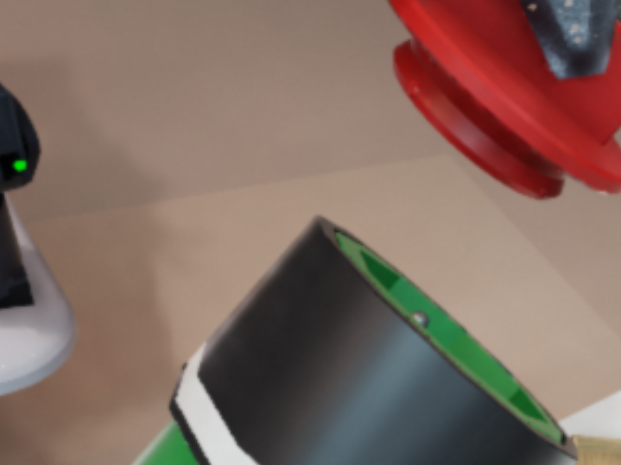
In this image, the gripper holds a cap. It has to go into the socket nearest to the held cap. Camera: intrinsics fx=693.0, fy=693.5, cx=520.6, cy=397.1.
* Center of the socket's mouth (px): (456, 338)
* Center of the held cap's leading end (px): (477, 128)
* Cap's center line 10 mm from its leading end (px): (509, 86)
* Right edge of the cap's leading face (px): (556, 201)
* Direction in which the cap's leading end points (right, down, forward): [-0.64, 0.61, 0.47]
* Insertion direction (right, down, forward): [-0.68, 0.73, 0.09]
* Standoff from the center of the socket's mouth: 31 mm
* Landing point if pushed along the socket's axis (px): (371, 248)
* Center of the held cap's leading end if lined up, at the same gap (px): (578, 205)
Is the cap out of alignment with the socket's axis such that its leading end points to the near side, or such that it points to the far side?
Far side
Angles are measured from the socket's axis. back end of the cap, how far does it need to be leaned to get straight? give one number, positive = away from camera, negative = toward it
+22.4°
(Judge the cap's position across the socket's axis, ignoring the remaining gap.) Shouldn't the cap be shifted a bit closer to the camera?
Yes
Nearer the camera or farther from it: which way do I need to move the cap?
Nearer the camera.
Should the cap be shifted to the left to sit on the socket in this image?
No
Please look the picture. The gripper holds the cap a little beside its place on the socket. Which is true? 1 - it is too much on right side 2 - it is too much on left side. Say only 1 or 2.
2
